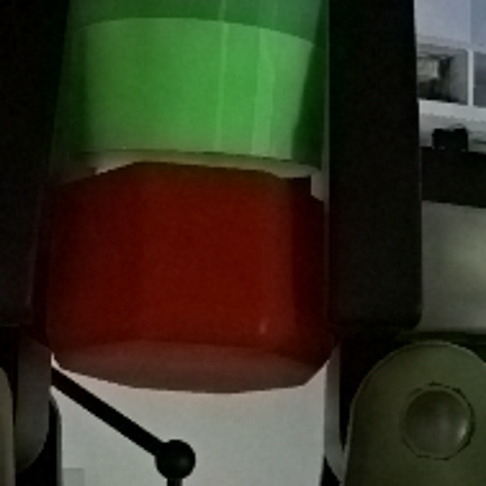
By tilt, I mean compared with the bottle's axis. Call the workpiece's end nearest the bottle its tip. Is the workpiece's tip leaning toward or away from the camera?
It's leaning away from the camera.
